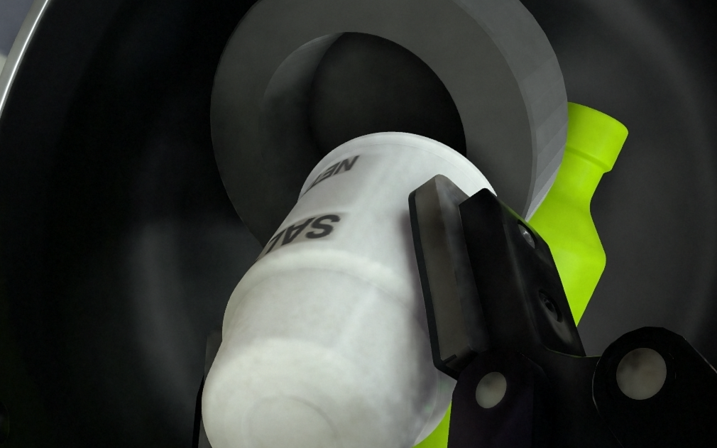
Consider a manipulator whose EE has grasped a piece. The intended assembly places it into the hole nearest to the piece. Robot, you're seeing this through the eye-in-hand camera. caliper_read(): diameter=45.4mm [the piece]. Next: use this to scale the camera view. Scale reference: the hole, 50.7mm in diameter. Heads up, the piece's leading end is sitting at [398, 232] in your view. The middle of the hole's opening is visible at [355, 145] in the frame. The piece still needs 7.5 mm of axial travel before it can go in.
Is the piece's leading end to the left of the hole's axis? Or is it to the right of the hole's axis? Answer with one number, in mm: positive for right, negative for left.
14.0
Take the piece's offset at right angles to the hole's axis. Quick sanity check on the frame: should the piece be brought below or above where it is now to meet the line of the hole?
Above
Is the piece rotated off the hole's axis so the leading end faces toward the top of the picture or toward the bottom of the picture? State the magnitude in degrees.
Up, 1°
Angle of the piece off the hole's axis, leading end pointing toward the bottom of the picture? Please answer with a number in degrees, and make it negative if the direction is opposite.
-1
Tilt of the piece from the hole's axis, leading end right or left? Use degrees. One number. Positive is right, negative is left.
-10
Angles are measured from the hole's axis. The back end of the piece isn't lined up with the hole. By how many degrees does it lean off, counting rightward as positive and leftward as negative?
+10°
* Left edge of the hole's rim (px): [258, 130]
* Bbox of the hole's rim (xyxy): [258, 32, 465, 251]
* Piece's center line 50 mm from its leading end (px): [332, 359]
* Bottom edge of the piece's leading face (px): [394, 324]
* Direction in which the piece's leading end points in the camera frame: [0.33, -0.34, 0.88]
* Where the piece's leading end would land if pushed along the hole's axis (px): [411, 220]
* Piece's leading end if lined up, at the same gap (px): [341, 155]
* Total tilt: 10°
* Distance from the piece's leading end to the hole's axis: 20.6 mm
